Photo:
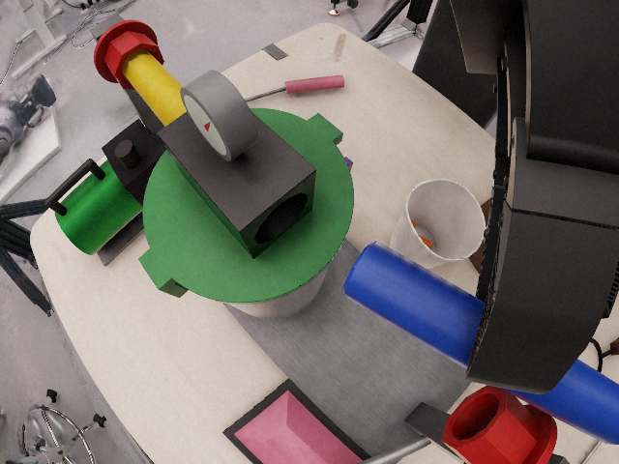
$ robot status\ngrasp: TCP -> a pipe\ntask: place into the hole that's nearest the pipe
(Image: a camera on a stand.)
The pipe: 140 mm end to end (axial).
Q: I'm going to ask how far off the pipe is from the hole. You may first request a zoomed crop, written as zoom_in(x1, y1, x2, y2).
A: zoom_in(190, 110, 520, 440)
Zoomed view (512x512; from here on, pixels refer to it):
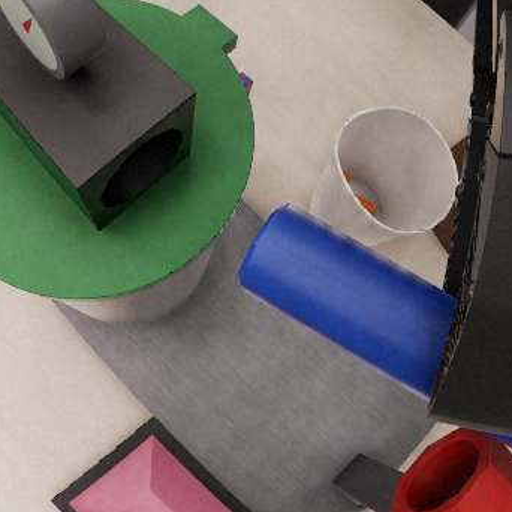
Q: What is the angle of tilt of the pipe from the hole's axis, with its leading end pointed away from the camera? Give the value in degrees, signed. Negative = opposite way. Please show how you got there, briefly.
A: If it were straight, the pipe would be seen about 88° from end-on
It's seen about 80° from end-on
Its back end leans 88 - 80 = 8° toward the camera, so its leading end points away from the camera
Answer: 8
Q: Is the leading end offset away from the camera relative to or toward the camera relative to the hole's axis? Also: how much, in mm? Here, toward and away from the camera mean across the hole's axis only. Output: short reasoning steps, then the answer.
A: Leading end at [260, 243], hole at [142, 168]
Gap along the axis ≈ 37.1 mm
Pushed straight in, it lands at [156, 139]
Its miss has a component of 11.2 px toward the camera
Scale that way ≈ 1.26 px/mm
Offset = 11.2 / 1.26 = 8.9 mm
Answer: 8.9 mm toward
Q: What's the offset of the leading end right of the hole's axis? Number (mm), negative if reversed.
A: 8.2
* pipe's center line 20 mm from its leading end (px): [332, 286]
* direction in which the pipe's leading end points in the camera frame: [-0.81, -0.47, 0.36]
